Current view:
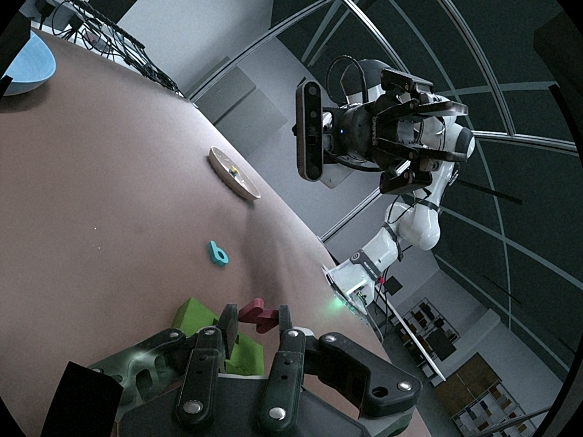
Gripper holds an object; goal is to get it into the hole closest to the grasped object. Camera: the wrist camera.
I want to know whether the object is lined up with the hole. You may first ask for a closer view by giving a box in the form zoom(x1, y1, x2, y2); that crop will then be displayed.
zoom(190, 270, 300, 380)
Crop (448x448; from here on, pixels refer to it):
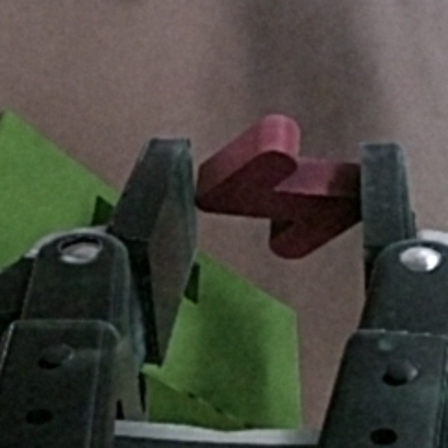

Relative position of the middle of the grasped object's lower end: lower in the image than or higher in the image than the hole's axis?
Lower

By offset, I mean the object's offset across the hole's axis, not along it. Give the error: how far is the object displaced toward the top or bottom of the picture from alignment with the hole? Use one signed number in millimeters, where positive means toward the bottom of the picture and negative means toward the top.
+5.4 mm

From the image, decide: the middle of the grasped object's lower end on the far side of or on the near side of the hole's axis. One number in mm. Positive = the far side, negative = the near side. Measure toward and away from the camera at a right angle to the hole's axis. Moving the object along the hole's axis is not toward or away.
-4.6

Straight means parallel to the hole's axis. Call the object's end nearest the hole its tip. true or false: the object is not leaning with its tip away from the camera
false

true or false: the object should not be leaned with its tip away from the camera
true

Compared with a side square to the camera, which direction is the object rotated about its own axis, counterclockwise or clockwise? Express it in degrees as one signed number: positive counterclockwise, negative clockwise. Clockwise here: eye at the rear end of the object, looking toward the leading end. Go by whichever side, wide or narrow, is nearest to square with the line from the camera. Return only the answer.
36

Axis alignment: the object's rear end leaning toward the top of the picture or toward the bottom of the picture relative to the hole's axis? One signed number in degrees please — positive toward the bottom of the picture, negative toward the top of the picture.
0
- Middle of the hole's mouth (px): (147, 250)
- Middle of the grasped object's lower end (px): (242, 219)
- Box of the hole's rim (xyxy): [89, 194, 199, 305]
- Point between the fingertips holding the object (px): (283, 200)
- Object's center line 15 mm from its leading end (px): (297, 180)
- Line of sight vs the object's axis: 50 deg
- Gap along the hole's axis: 24.8 mm
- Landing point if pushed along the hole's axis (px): (152, 281)
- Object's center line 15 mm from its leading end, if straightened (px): (302, 175)
